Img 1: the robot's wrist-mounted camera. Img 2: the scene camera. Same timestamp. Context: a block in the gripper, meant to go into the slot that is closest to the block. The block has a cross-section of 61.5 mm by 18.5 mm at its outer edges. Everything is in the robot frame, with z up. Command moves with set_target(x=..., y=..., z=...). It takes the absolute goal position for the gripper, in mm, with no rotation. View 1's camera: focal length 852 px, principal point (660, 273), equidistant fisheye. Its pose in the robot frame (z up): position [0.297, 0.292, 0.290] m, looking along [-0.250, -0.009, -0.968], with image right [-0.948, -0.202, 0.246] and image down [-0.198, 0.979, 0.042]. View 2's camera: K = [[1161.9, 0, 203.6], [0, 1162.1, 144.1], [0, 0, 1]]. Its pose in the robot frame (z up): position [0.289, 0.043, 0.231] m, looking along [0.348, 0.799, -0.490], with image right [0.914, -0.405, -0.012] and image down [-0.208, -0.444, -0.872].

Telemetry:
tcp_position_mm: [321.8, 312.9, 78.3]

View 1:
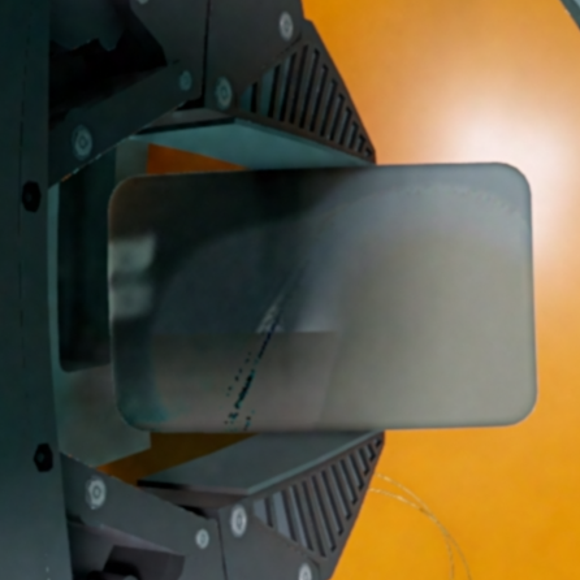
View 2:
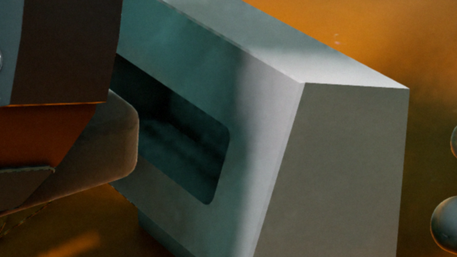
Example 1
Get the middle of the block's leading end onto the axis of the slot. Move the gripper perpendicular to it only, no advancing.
set_target(x=324.3, y=297.8, z=77.5)
